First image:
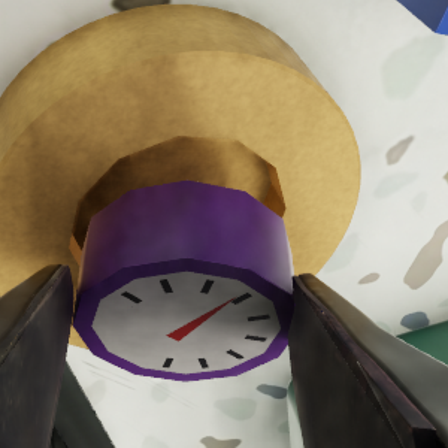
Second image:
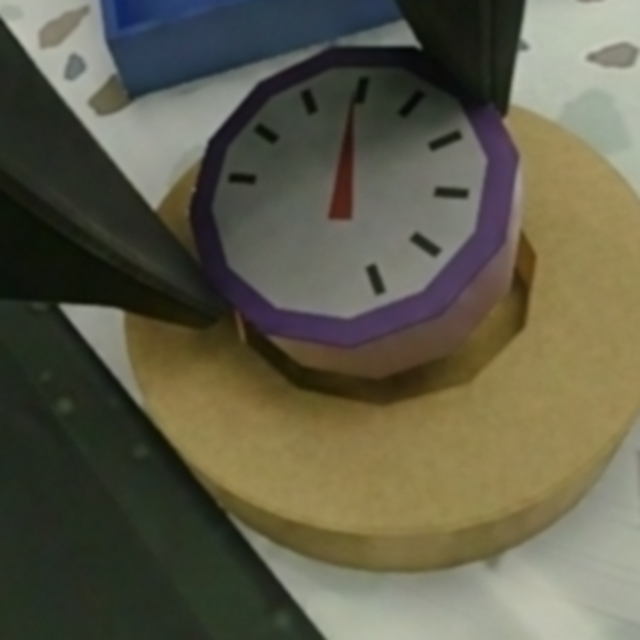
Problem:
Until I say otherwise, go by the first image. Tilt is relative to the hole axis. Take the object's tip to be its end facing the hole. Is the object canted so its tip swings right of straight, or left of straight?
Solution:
Right

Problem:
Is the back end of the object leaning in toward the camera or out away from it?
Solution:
away
